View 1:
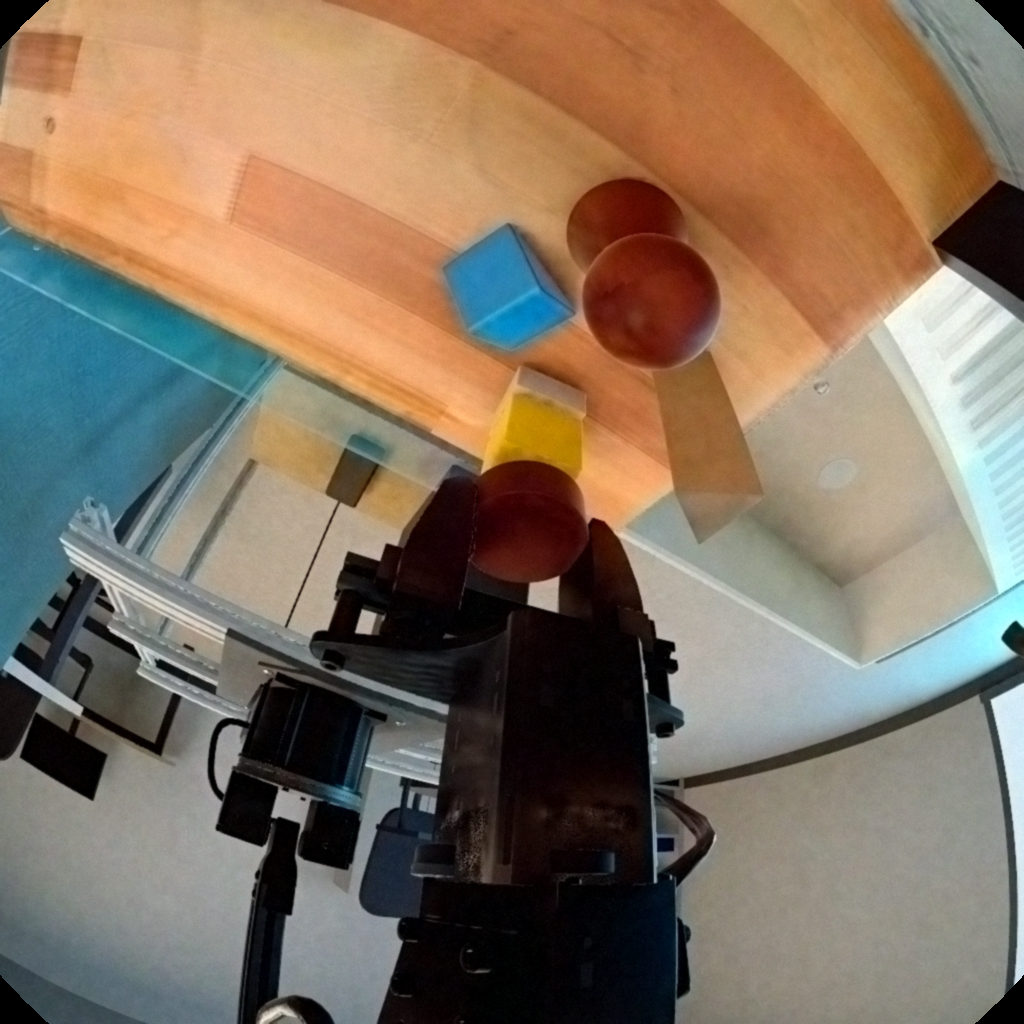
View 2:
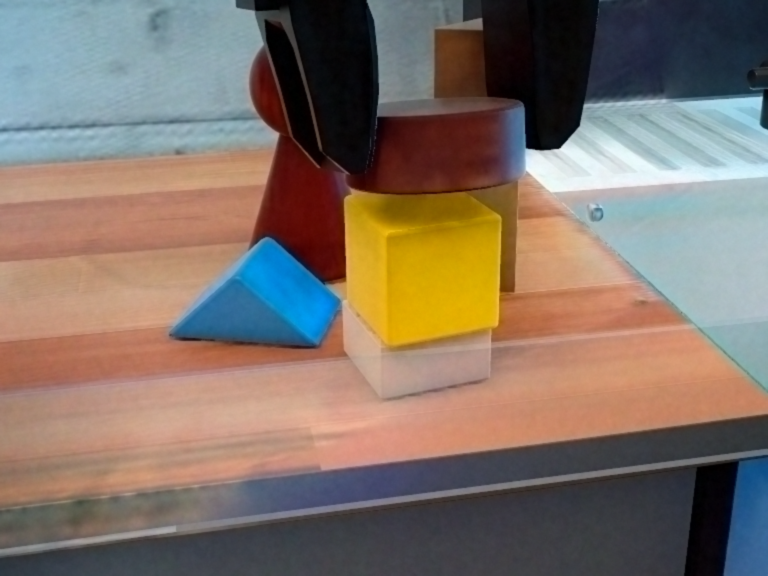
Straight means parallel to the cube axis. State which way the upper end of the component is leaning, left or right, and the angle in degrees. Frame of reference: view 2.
Left, 3 degrees

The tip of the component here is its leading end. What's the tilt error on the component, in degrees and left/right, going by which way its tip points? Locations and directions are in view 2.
3° right

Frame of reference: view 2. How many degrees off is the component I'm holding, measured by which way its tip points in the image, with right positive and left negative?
3°

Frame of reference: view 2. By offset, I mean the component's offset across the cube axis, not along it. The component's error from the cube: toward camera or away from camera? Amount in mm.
Toward camera, 3.3 mm.

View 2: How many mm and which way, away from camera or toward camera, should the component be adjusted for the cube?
3.3 mm away from the camera.

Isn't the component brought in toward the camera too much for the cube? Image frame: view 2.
Yes

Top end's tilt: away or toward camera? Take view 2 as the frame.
away

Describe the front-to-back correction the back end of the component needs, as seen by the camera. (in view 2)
Leaning toward the camera

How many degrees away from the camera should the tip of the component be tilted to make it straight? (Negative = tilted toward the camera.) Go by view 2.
9°

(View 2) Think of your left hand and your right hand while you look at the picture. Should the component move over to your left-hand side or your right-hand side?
It should move over to the left-hand side.

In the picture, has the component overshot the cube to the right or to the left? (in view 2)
It has overshot to the right.
